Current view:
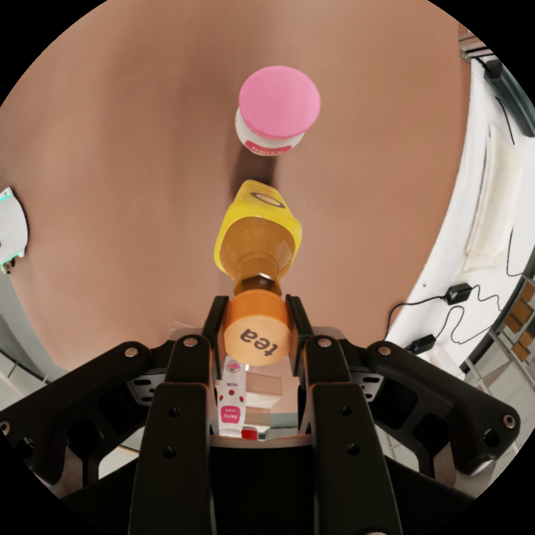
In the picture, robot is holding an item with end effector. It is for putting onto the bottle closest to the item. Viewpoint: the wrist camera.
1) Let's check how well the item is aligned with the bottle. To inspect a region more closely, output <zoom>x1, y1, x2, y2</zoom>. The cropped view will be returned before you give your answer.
<zoom>190, 260, 310, 380</zoom>
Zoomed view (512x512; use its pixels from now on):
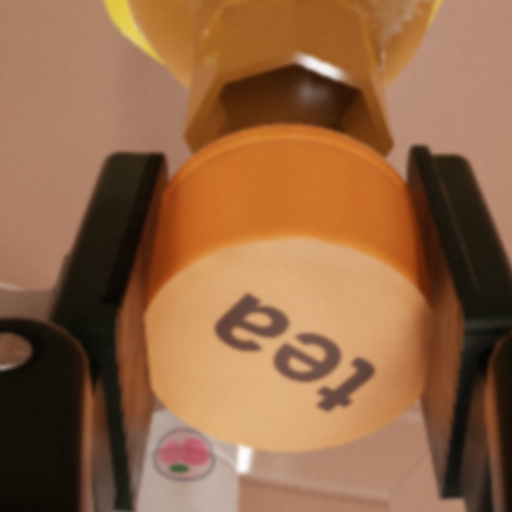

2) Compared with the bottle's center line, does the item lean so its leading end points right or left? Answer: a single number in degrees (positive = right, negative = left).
0

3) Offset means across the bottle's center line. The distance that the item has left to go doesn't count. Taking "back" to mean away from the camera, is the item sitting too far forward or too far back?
too far back

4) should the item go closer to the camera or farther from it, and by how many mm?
closer to the camera, 5.8 mm

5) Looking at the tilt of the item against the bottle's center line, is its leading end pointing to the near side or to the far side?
Far side

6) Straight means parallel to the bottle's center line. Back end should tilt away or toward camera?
away
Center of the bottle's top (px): (289, 142)
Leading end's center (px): (286, 233)
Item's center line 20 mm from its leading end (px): (289, 352)
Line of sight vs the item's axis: 37°
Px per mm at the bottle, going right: 8.2
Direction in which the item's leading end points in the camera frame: [-0.05, -0.41, 0.91]
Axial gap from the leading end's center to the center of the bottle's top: 10.3 mm
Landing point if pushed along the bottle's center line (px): (285, 178)
